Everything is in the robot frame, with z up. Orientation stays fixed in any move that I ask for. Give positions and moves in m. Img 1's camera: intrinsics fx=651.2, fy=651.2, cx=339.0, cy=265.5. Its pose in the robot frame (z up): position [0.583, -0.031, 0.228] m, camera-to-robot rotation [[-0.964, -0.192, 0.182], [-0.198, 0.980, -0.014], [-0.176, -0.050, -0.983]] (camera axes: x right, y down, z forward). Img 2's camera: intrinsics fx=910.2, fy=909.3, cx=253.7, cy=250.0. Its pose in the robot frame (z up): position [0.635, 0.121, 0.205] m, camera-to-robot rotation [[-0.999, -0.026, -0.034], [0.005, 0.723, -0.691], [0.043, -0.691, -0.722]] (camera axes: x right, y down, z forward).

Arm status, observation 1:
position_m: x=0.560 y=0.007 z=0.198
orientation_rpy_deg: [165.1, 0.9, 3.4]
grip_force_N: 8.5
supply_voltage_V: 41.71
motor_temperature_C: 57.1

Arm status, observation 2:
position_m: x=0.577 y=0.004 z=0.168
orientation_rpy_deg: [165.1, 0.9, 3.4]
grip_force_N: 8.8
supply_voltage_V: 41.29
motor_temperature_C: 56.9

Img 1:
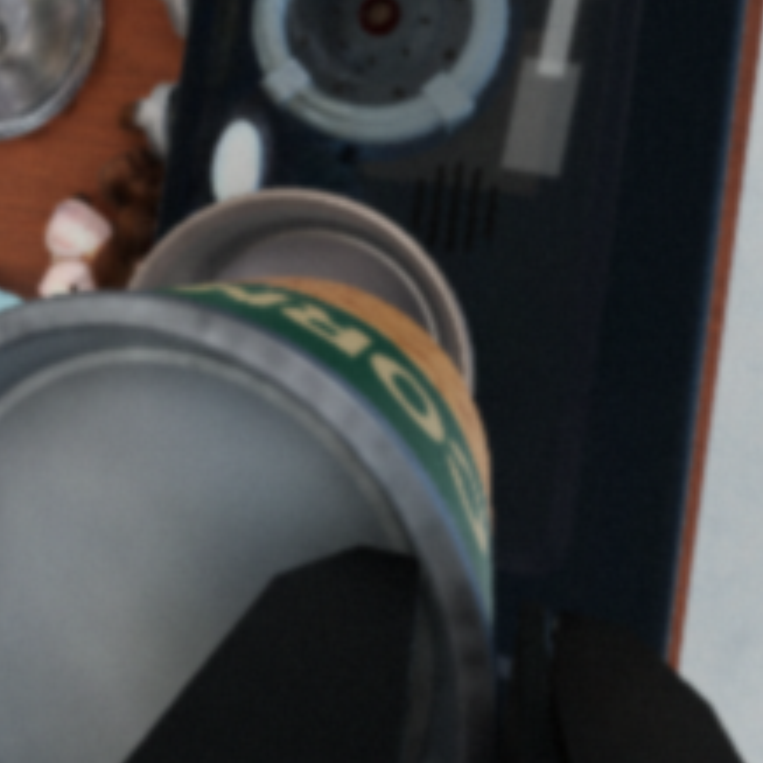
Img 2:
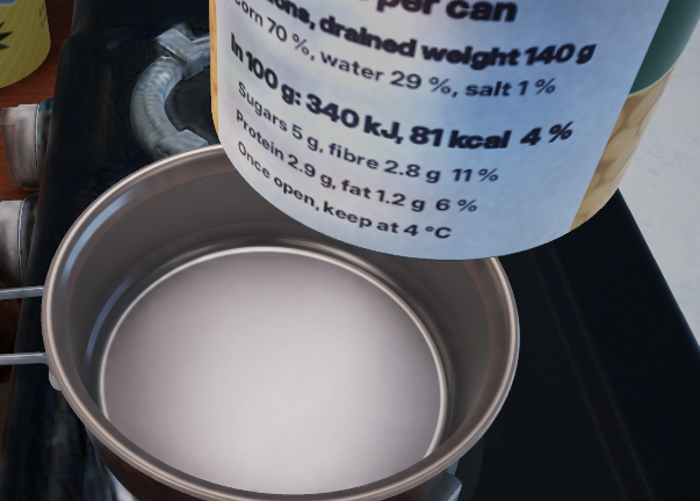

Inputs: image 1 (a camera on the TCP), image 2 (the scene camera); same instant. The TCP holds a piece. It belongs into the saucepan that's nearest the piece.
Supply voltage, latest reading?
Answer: 41.29 V
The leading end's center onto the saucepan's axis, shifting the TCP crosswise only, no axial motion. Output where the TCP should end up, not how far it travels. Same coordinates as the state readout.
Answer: x=0.595 y=-0.001 z=0.168
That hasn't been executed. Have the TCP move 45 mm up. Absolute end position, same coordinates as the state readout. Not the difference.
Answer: x=0.577 y=0.004 z=0.213
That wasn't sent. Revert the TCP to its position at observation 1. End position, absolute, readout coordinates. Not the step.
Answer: x=0.560 y=0.007 z=0.198
